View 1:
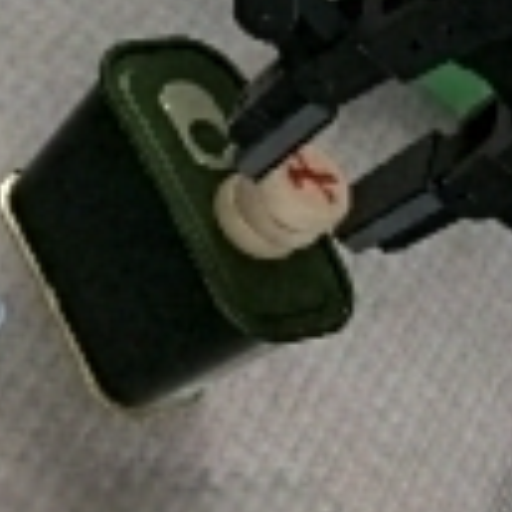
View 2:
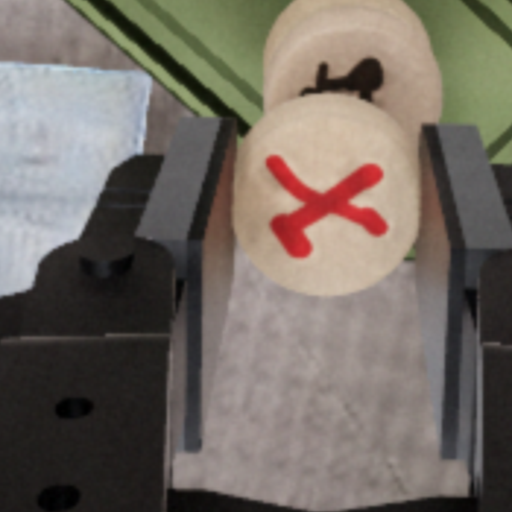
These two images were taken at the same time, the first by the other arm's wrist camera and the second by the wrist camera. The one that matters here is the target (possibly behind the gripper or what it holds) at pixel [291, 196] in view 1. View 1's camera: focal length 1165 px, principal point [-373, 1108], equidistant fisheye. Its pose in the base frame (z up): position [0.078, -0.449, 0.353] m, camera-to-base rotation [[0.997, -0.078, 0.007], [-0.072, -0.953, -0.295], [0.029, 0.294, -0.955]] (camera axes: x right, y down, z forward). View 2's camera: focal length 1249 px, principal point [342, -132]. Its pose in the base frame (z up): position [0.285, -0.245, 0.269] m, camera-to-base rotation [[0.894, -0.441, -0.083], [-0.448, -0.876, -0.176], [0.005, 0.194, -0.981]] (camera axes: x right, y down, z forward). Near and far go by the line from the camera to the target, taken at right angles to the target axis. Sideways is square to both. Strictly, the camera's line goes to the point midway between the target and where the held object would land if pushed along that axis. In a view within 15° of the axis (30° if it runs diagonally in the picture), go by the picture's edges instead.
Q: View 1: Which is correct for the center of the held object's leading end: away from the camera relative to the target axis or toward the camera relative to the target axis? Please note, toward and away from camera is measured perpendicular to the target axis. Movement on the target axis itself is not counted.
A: toward
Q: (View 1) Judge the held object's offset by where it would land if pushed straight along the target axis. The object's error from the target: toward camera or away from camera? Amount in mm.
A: Toward camera, 7.1 mm.
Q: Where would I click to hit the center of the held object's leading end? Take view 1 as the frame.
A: [290, 194]
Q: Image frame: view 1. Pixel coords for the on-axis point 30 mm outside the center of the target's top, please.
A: [356, 152]
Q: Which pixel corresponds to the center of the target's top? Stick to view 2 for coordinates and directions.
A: [353, 109]
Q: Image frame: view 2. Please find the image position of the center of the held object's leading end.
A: [327, 177]
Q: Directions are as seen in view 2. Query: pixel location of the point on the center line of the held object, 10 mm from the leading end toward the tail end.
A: [326, 209]
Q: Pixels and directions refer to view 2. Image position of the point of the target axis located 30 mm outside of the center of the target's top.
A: [357, 212]
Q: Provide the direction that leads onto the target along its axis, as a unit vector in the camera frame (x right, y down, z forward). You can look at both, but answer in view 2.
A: [0.00, -0.19, 0.98]
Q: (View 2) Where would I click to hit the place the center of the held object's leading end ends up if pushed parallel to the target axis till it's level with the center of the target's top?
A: [327, 152]
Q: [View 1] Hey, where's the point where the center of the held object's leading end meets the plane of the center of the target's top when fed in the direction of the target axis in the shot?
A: [274, 205]
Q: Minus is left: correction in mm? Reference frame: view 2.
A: 3.5 mm
